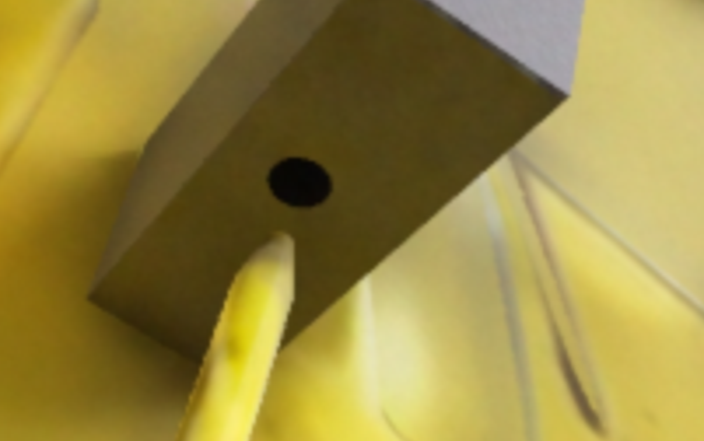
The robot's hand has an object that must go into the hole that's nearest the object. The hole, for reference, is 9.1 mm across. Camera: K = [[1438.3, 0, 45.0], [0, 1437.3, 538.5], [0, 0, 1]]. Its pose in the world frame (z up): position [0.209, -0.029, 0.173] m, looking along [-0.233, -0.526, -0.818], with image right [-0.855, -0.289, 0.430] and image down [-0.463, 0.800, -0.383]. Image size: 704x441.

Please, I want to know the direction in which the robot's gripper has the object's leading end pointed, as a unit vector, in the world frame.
[-0.09, -0.98, -0.15]
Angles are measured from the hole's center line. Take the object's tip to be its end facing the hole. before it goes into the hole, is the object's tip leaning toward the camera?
no
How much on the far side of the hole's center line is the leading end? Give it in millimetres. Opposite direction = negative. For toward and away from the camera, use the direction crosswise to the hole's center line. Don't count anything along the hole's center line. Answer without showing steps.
-0.6
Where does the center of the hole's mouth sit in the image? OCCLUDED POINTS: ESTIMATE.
[299, 183]
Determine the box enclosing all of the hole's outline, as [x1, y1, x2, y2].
[267, 157, 332, 208]
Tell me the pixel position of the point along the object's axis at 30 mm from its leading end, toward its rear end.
[232, 379]
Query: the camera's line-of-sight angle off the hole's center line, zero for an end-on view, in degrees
42 degrees
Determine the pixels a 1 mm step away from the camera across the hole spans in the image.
5.5
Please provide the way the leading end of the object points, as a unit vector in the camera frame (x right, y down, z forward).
[0.30, -0.69, 0.66]
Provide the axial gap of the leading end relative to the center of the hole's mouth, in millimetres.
13.0 mm
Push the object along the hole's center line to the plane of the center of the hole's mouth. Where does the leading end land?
[297, 179]
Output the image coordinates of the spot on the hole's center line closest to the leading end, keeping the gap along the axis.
[280, 247]
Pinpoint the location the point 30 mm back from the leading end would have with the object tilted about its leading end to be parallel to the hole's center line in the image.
[229, 411]
